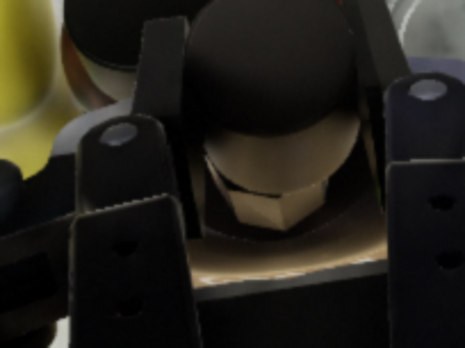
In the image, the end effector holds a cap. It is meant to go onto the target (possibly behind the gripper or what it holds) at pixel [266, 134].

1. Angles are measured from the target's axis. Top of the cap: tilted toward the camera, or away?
Away

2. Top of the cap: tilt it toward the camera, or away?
Toward

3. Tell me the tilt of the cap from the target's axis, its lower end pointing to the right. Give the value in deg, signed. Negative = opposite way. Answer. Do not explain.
-1

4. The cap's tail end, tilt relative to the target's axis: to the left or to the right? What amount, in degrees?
Right, 1 degree
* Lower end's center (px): (280,115)
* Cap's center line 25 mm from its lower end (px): (270,51)
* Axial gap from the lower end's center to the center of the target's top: 9 mm
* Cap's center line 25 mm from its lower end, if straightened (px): (269,60)
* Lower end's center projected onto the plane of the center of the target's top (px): (283,132)
